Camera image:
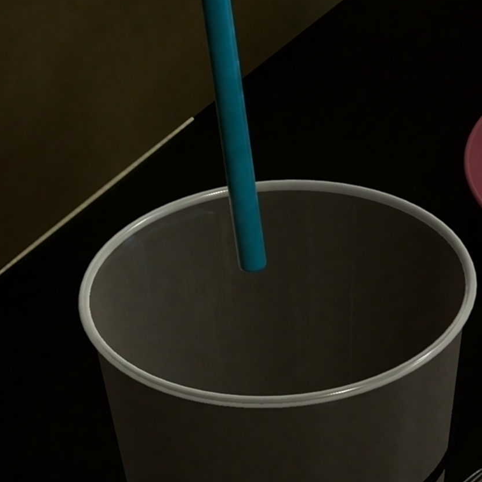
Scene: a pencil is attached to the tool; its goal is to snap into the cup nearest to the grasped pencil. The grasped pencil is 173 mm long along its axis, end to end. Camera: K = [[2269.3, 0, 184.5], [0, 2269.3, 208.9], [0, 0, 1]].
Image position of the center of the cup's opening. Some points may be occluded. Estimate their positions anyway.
(276, 281)

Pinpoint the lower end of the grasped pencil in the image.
(253, 267)

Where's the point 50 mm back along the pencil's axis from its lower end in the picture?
(226, 80)

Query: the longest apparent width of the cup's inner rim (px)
378 px

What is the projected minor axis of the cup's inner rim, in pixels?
209 px

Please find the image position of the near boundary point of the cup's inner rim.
(285, 394)

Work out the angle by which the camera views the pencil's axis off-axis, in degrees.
63°

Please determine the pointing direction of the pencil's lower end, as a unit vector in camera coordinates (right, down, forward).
[0.14, 0.89, 0.43]

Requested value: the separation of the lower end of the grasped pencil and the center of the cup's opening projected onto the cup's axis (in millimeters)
4.9 mm

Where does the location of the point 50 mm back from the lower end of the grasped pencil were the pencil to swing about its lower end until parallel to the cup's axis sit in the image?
(240, 88)

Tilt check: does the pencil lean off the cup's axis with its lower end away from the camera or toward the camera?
Toward

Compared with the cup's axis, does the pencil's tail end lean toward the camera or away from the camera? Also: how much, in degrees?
Away, 6°

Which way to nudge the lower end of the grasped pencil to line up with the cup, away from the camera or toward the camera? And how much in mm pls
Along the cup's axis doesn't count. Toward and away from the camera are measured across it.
Away, 0.6 mm

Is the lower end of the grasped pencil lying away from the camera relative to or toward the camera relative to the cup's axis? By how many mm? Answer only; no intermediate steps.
Toward, 0.6 mm

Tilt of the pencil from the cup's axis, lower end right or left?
Right

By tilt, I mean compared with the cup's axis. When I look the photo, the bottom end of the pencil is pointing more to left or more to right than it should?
right
